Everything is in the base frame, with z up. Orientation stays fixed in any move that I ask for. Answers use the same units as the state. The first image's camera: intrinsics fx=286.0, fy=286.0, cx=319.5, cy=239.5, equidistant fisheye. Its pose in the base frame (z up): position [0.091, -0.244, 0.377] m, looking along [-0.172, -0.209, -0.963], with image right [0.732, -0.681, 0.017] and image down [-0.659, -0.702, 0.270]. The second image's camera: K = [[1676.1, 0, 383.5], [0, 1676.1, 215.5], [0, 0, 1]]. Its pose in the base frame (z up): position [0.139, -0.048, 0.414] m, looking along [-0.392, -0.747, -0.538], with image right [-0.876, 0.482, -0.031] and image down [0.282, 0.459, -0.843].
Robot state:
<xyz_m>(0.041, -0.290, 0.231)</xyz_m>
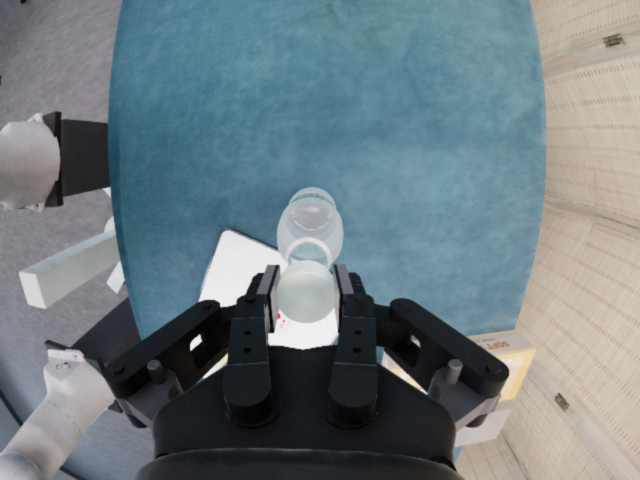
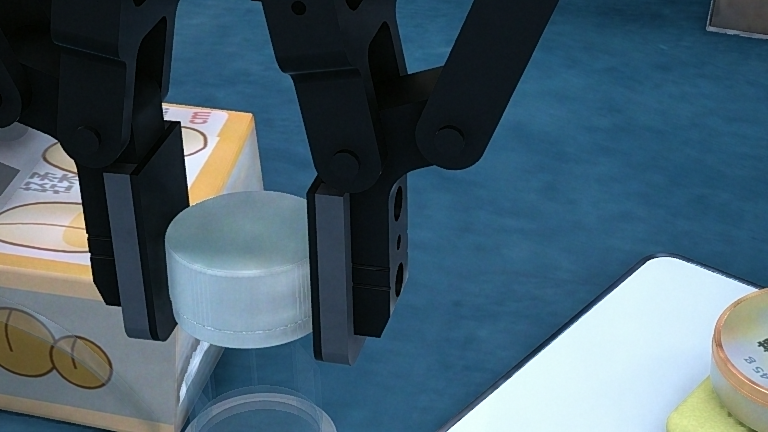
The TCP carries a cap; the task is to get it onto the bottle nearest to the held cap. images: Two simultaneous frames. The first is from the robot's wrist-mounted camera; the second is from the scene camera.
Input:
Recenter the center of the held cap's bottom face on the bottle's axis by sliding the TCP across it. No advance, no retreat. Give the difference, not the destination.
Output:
(0.003, 0.003, 0.000)
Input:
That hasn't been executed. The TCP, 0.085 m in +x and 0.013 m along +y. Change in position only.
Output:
(0.085, 0.013, 0.000)
